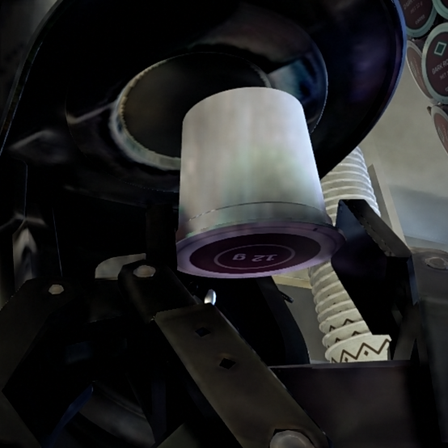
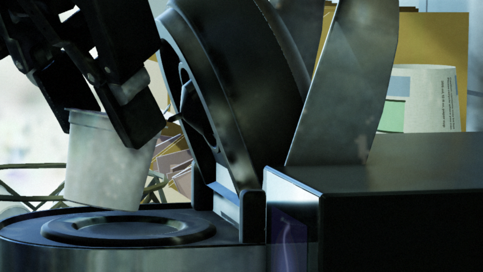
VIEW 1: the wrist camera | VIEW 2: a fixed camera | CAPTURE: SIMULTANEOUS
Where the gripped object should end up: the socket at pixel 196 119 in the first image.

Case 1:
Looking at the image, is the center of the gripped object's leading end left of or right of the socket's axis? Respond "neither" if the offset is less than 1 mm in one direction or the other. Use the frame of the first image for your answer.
right
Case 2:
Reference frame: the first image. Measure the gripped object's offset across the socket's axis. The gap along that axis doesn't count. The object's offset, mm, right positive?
14 mm
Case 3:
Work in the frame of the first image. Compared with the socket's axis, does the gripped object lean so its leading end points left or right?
right
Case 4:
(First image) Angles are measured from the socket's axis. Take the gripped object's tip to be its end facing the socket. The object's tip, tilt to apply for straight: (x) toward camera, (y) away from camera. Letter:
y
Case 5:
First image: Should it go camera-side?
No.
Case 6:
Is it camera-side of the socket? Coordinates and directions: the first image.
Yes.
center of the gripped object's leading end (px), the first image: (241, 119)
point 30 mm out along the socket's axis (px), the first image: (205, 194)
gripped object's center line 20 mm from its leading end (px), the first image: (247, 178)
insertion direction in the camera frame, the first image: [-0.06, -0.87, 0.49]
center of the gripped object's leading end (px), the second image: (100, 205)
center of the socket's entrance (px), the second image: (129, 224)
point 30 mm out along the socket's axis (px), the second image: (129, 162)
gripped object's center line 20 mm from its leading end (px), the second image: (107, 165)
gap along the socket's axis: 8 mm
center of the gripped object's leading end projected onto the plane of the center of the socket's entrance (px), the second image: (100, 222)
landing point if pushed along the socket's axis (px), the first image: (238, 99)
